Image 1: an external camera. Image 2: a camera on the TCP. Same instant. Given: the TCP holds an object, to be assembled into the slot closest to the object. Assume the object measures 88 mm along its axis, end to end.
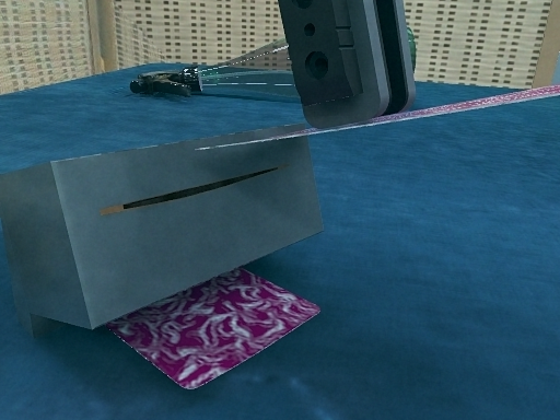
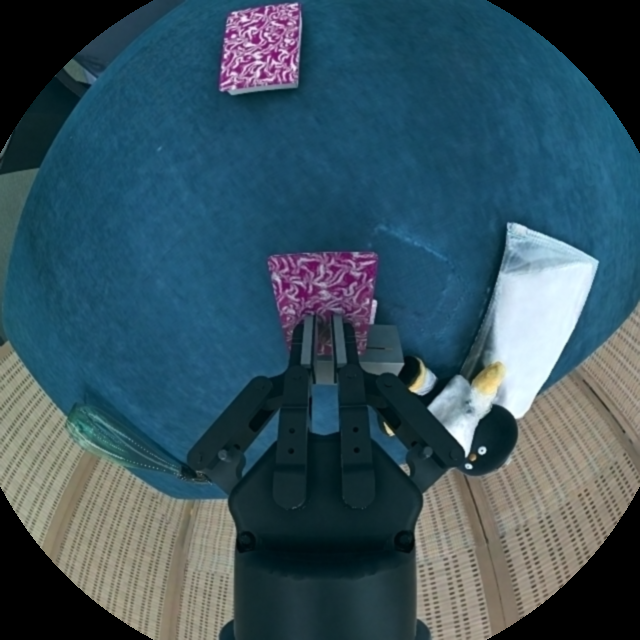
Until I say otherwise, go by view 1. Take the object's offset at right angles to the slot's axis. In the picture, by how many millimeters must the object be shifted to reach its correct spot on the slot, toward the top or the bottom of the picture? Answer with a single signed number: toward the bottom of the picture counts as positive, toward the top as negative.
+11.8 mm
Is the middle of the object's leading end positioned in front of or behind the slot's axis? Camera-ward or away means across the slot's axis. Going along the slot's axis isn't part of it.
Behind
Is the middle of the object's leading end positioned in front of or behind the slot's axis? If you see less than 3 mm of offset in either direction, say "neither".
Behind
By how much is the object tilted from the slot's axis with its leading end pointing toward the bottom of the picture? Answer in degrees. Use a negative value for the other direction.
-1
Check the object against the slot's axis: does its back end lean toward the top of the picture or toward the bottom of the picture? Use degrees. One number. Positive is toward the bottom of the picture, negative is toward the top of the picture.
1
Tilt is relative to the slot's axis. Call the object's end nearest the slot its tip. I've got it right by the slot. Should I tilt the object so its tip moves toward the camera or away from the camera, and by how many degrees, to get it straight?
Tip away from the camera, 5°
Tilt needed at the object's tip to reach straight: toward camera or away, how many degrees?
Away, 5°
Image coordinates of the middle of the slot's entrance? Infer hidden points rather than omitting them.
(212, 186)
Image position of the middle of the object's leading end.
(258, 139)
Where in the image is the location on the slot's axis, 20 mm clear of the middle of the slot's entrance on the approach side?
(260, 181)
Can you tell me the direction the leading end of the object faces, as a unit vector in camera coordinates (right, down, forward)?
[-0.78, 0.04, 0.62]
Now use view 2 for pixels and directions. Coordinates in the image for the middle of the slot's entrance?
(350, 347)
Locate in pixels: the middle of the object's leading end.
(326, 355)
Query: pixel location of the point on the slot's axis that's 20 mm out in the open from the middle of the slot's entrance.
(353, 331)
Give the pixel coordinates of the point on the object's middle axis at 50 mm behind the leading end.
(324, 307)
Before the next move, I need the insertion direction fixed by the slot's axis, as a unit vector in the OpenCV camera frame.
[-0.04, 0.67, 0.74]
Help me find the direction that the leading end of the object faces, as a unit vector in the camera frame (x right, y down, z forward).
[0.04, 0.69, 0.73]
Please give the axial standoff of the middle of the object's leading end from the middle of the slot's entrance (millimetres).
3.5 mm
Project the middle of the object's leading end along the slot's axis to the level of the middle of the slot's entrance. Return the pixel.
(326, 357)
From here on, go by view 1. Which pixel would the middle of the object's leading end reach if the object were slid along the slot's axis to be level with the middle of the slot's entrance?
(250, 140)
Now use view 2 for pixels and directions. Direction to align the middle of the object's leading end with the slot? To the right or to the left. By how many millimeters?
Right, 16.8 mm
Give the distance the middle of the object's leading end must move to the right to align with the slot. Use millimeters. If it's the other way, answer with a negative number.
16.8
